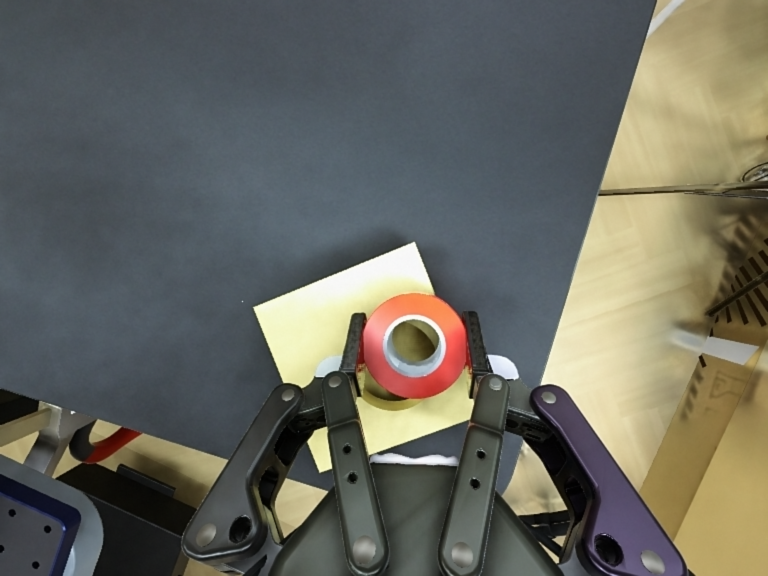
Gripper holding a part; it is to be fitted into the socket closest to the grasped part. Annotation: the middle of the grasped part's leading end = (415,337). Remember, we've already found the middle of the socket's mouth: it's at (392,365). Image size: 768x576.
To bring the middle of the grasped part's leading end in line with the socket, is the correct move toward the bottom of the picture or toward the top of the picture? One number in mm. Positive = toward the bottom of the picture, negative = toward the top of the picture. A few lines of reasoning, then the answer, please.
Leading end at (415,337), socket at (392,365)
Gap along the axis ≈ 3.4 mm
Pushed straight in, it lands at (415,336)
Its miss has a component of 29.3 px toward the top of the picture
Scale that way ≈ 1.74 px/mm
Offset = 29.3 / 1.74 = 16.8 mm
Final answer: 16.8

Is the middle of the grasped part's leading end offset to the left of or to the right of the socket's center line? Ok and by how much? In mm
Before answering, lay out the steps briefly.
Leading end at (415,337), socket at (392,365)
Gap along the axis ≈ 3.4 mm
Pushed straight in, it lands at (415,336)
Its miss has a component of 22.8 px to the right
Scale that way ≈ 1.76 px/mm
Offset = 22.8 / 1.76 = 13.0 mm
Final answer: Right, 13.0 mm

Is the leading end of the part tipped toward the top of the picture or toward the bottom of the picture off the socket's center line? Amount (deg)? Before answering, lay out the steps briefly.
Leading end at (415,337)
20 mm back along its center line: (414,344)
If it were straight, that would be at (416,345)
The difference has a component of 0.9 px toward the top of the picture
At about 2.0 px/mm, that's 0.9 / 2.0 = 0.4 mm
Its rear end leans asin(0.4 / 20) = 1° that way, so its leading end points toward the bottom of the picture
Final answer: Down, 1 degree

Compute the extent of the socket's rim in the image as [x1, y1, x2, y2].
[347, 320, 438, 410]

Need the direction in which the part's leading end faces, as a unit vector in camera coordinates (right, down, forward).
[0.13, -0.01, 0.99]

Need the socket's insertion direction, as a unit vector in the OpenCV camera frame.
[0.07, -0.04, 1.00]
